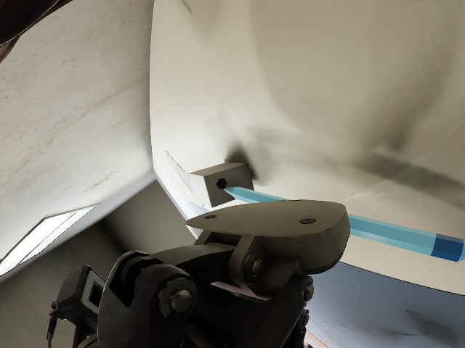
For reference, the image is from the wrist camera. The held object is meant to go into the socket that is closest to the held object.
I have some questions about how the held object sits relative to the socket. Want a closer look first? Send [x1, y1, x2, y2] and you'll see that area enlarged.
[190, 130, 290, 230]
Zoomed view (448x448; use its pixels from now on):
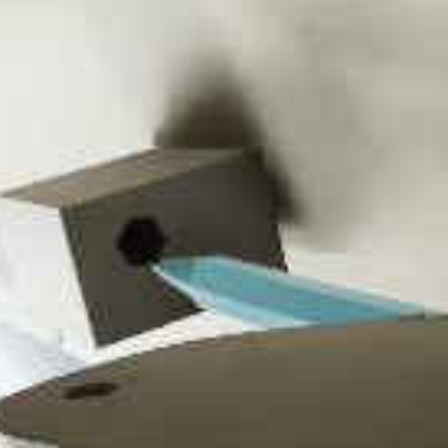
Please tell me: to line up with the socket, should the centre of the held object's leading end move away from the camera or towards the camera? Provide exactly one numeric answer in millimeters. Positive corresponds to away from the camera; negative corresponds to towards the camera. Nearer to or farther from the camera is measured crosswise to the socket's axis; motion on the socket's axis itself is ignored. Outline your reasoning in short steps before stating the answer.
Leading end at (153, 264), socket at (141, 242)
Gap along the axis ≈ 11.4 mm
Pushed straight in, it lands at (127, 256)
Its miss has a component of 10.3 px towards the camera
Scale that way ≈ 5.59 px/mm
Offset = 10.3 / 5.59 = 1.8 mm
Final answer: 1.8
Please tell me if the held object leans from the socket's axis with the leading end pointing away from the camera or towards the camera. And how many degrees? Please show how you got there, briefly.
If it were straight, the held object would be seen about 23° from end-on
It's seen about 36° from end-on
Its rear end leans 36 - 23 = 13° away from the camera, so its leading end points towards the camera
Final answer: Towards, 13°
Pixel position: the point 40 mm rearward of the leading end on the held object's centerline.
(336, 317)
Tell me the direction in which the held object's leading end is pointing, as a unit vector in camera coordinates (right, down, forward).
[-0.59, -0.11, 0.80]
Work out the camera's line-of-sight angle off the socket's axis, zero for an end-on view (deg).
22°
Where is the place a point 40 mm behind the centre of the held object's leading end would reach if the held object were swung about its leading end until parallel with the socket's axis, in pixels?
(282, 302)
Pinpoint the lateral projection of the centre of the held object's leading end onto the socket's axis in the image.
(168, 248)
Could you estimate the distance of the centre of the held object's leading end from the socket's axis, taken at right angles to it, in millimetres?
3.6 mm
